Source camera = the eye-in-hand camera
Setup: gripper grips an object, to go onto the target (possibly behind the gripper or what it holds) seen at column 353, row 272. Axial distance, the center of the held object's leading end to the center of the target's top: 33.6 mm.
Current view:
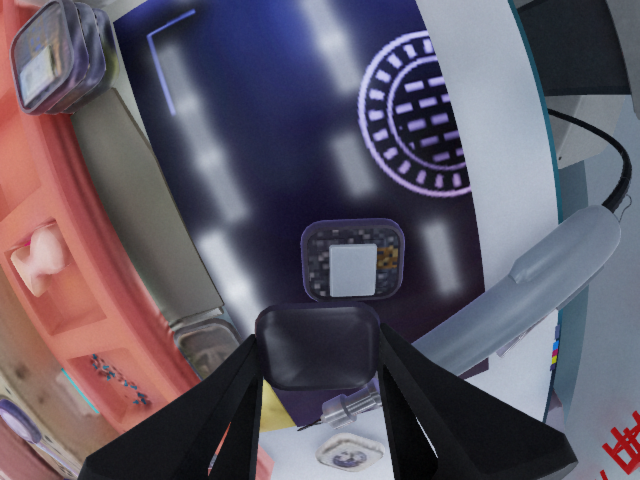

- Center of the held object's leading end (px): (318, 347)
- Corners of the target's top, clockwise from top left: (329, 246), (378, 245), (375, 296), (329, 298)
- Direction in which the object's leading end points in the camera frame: [-0.02, -0.23, 0.97]
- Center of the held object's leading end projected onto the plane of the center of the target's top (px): (317, 299)

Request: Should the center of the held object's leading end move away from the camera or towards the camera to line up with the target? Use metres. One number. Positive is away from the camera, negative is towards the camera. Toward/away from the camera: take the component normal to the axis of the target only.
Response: -0.011

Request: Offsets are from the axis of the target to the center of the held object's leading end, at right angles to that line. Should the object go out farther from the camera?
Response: No

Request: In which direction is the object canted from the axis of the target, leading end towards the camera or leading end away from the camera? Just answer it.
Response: Away

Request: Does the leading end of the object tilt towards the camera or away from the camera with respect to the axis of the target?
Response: Away
